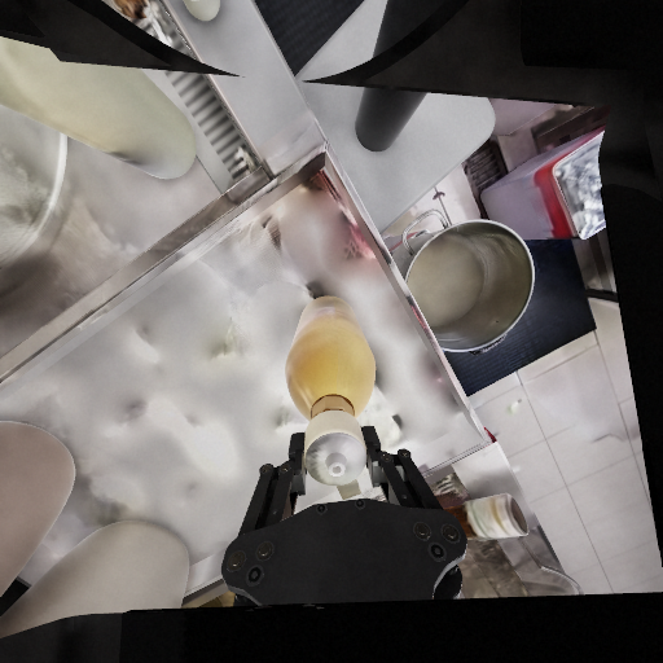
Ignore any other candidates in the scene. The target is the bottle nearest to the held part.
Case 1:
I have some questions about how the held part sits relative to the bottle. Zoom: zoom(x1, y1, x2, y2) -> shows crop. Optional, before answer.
zoom(270, 390, 400, 520)
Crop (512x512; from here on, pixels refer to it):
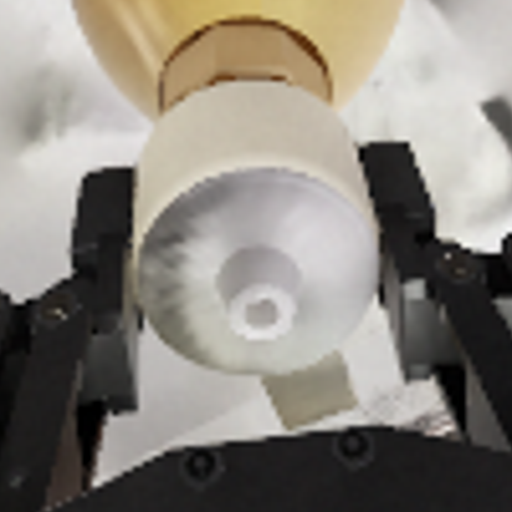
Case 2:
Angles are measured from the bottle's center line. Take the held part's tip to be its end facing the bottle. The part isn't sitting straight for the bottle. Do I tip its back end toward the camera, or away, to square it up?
Away
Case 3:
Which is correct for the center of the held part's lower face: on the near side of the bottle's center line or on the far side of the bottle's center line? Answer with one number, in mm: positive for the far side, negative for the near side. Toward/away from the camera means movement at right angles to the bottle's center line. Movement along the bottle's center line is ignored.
-1.9
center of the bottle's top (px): x=246, y=138
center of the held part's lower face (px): x=249, y=176
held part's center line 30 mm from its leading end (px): x=260, y=307
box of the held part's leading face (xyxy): [137, 75, 360, 272]
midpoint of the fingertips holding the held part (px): x=249, y=185
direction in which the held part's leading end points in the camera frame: [-0.04, -0.21, 0.98]
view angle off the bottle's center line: 37°
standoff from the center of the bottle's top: 12.5 mm
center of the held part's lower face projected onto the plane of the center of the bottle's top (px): x=245, y=128
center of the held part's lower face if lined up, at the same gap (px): x=250, y=185
